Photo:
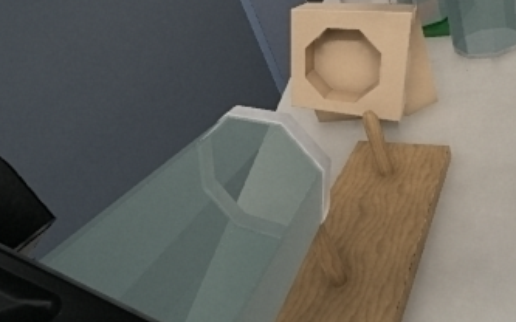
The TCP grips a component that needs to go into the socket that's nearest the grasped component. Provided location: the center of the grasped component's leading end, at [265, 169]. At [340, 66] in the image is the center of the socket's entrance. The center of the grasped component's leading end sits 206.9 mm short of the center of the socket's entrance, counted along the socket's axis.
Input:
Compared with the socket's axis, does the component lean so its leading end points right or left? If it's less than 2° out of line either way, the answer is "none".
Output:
none
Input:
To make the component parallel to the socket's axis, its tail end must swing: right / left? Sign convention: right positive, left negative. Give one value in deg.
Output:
0
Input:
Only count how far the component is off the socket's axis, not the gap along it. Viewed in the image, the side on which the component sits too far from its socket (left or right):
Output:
Right
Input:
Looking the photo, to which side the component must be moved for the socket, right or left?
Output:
Left
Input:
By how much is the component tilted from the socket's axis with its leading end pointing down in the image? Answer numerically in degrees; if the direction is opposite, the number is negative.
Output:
-1
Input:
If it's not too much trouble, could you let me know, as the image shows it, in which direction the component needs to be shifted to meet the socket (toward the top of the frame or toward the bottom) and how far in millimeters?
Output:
Toward the top of the frame, 4.7 mm
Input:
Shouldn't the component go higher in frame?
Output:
Yes
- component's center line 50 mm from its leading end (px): [221, 222]
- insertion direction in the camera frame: [0.45, -0.34, 0.83]
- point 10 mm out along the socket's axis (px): [338, 68]
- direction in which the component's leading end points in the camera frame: [0.45, -0.35, 0.82]
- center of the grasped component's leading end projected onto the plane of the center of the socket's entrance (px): [346, 71]
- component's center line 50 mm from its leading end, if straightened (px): [222, 221]
